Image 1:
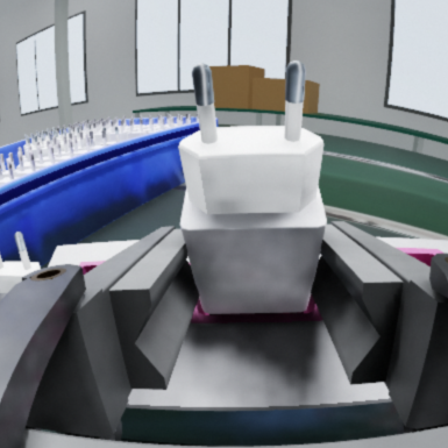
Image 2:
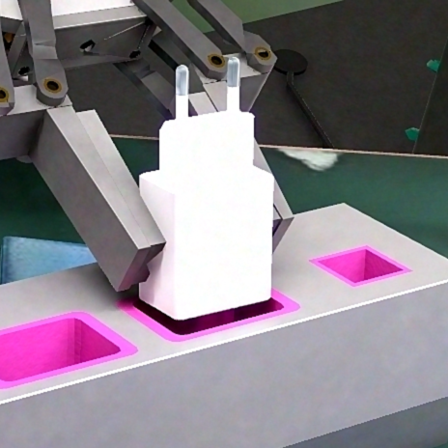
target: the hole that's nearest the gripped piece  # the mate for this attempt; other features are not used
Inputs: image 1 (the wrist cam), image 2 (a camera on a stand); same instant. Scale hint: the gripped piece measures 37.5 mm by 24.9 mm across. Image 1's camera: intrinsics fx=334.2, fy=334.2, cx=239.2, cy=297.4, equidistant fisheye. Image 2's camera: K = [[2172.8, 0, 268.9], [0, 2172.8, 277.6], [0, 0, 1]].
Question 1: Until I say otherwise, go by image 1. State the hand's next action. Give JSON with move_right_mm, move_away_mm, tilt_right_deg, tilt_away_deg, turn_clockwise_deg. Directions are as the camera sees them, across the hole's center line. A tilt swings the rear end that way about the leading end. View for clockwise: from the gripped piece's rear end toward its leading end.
{"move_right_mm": 0.3, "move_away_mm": 2.7, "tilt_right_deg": 1, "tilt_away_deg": 3, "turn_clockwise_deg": -1}
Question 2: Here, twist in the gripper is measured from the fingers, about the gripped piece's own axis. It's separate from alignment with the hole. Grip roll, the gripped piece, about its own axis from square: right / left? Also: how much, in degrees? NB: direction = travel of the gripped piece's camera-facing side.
0°
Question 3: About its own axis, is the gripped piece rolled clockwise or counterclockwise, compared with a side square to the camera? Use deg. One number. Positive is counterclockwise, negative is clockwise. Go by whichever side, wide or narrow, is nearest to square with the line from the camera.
0
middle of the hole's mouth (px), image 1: [255, 280]
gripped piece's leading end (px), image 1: [254, 284]
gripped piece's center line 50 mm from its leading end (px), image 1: [252, 173]
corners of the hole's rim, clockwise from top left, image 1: [201, 253], [306, 251], [316, 313], [196, 315]
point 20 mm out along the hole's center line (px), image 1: [256, 243]
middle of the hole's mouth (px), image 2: [208, 305]
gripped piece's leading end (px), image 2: [204, 299]
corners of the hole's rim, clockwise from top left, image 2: [128, 302], [235, 275], [288, 307], [179, 336]
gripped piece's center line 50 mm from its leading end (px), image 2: [207, 152]
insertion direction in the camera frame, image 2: [-0.04, 0.91, 0.41]
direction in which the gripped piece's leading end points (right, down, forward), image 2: [-0.02, 0.94, 0.35]
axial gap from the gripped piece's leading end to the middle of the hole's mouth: 1 mm
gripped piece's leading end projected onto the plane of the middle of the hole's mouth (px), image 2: [204, 302]
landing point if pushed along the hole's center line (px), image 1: [254, 286]
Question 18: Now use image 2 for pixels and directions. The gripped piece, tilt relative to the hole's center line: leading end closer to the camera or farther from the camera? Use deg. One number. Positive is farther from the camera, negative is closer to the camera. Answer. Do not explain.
-3
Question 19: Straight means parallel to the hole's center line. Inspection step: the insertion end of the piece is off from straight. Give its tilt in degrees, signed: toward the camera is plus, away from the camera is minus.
3°
